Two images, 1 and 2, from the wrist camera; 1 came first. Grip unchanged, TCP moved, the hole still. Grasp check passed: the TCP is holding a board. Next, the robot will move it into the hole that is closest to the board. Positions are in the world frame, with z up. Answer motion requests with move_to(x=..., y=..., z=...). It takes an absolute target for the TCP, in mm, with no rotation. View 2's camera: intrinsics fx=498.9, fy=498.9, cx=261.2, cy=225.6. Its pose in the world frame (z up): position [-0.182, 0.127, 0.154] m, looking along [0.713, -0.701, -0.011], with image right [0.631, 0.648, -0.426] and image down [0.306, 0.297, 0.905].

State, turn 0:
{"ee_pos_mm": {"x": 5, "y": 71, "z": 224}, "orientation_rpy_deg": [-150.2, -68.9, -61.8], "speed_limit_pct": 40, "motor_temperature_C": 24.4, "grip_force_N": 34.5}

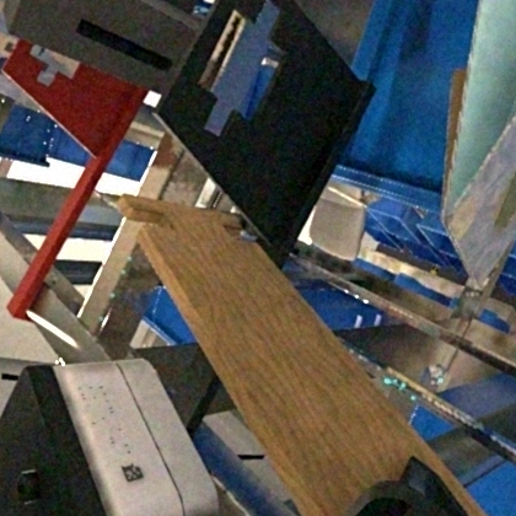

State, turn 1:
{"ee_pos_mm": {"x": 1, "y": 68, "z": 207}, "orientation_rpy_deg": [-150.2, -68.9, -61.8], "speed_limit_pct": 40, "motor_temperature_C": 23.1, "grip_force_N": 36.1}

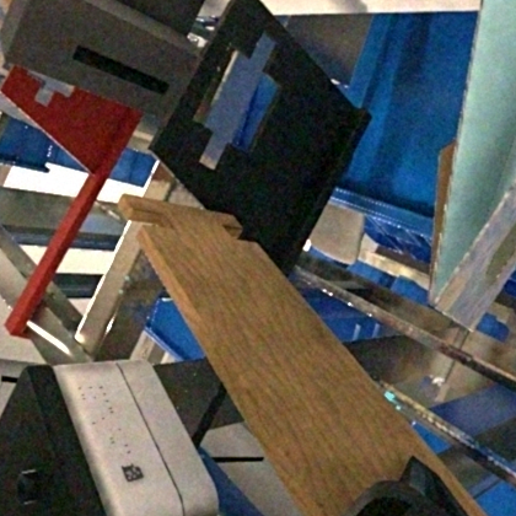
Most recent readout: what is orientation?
[-150.2, -68.9, -61.8]
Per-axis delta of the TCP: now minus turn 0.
{"x": -4, "y": -3, "z": -17}
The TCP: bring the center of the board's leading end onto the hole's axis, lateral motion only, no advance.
move_to(x=7, y=70, z=202)
